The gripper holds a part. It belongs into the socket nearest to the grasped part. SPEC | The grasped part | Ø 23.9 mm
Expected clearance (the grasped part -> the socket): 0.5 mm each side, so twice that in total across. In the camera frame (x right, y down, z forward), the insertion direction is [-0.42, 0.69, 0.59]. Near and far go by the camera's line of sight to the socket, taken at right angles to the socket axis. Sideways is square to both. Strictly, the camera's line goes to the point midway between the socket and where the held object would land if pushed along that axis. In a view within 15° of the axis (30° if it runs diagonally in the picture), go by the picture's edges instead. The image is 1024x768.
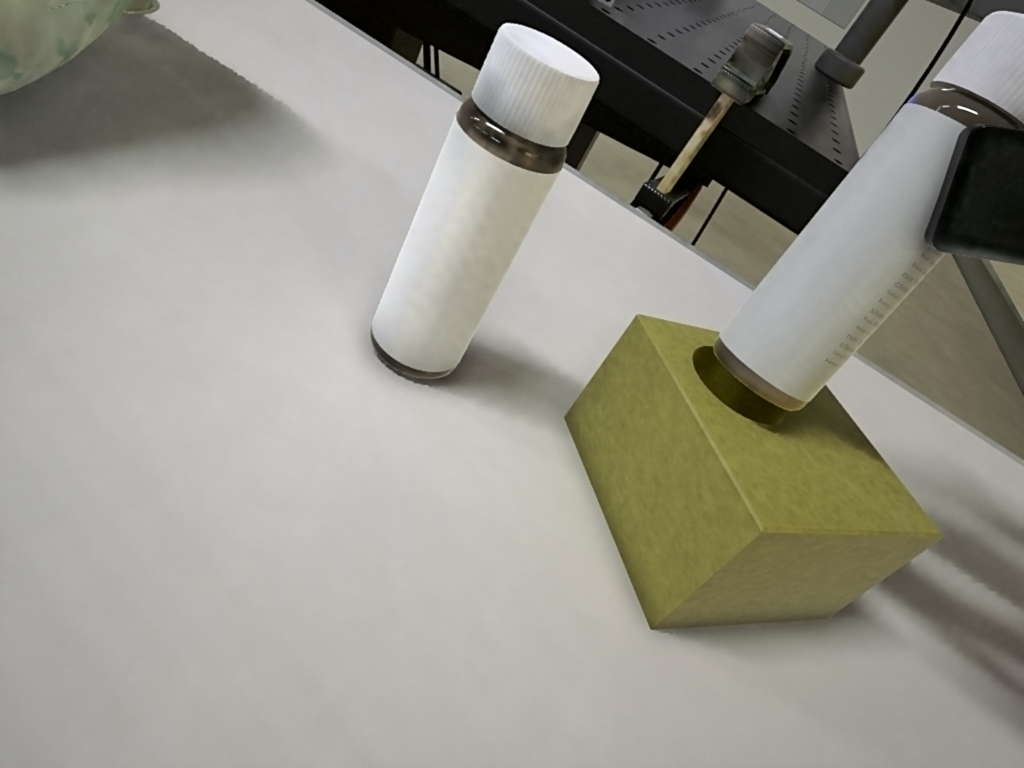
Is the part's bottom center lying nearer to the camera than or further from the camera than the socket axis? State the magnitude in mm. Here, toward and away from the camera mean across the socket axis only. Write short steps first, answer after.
Bottom at (753, 379), socket at (738, 383)
Gap along the axis ≈ 4.2 mm
Pushed straight in, it lands at (741, 392)
Its miss has a component of 5.1 px nearer to the camera
Scale that way ≈ 1.93 px/mm
Offset = 5.1 / 1.93 = 2.6 mm
=> nearer, 2.6 mm

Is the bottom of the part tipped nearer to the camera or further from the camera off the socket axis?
nearer

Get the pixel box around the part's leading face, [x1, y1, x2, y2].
[709, 346, 796, 414]

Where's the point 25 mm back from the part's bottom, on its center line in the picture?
(832, 287)

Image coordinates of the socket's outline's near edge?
(721, 402)

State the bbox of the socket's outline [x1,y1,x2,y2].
[692, 346, 785, 424]

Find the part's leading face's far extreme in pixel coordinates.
(759, 371)

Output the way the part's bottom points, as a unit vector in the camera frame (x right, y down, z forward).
[-0.51, 0.76, 0.40]

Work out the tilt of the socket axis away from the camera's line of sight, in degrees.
65°

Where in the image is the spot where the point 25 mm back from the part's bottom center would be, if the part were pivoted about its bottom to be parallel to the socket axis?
(831, 292)
